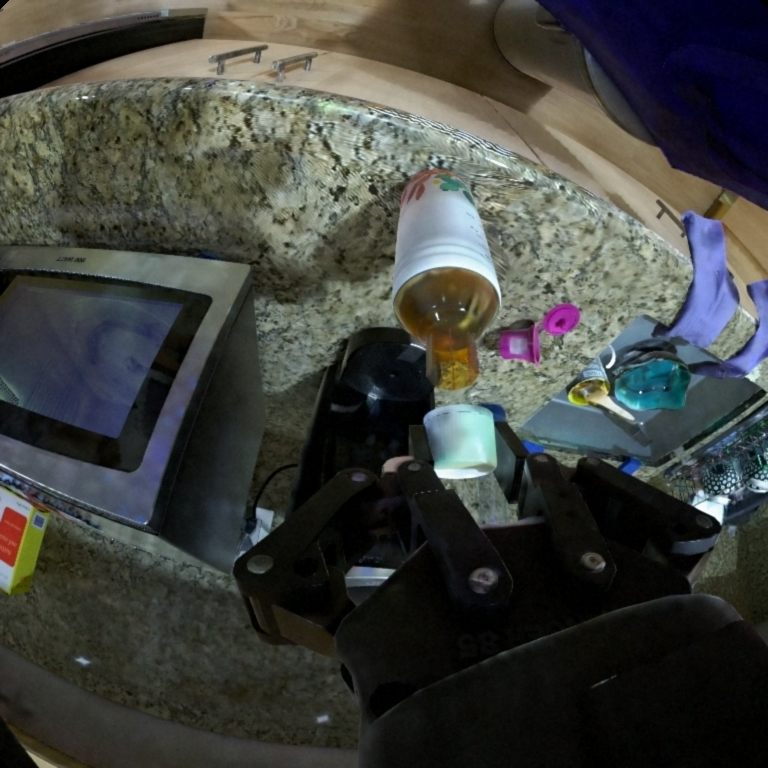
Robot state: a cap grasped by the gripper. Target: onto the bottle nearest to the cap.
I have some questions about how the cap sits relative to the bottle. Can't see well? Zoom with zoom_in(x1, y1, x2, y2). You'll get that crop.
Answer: zoom_in(330, 310, 520, 500)
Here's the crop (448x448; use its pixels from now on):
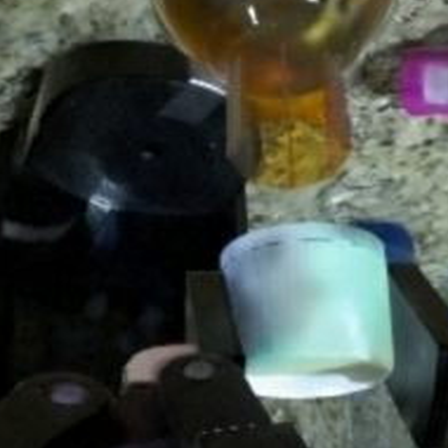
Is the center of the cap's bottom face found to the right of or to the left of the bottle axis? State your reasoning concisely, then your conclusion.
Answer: Leading end at (302, 255), bottle at (289, 154)
Gap along the axis ≈ 27.5 mm
Pushed straight on, it lands at (295, 142)
Its miss has a component of 7.0 px right
Scale that way ≈ 4.69 px/mm
Offset = 7.0 / 4.69 = 1.5 mm
Answer: Right
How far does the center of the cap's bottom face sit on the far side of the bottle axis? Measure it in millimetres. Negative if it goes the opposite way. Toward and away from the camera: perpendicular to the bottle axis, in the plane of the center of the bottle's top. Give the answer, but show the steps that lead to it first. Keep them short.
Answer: Leading end at (302, 255), bottle at (289, 154)
Gap along the axis ≈ 27.5 mm
Pushed straight on, it lands at (295, 142)
Its miss has a component of 11.0 px to the near side
Scale that way ≈ 2.89 px/mm
Offset = 11.0 / 2.89 = 3.8 mm
Answer: -3.8
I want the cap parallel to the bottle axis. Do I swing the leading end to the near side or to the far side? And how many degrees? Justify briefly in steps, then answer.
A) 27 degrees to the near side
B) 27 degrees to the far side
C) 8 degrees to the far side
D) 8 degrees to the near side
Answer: Leading end at (302, 255)
20 mm back along its center line: (306, 355)
If it were straight, that would be at (306, 350)
The difference has a component of 6.1 px to the far side
At about 2.25 px/mm, that's 6.1 / 2.25 = 2.7 mm
Its rear end leans asin(2.7 / 20) = 8° that way, so its leading end points to the near side
Answer: C
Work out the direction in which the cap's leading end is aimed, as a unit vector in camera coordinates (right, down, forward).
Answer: [0.04, -0.88, 0.47]
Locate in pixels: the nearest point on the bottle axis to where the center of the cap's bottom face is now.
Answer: (295, 266)
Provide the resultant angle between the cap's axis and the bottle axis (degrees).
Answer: 8 degrees
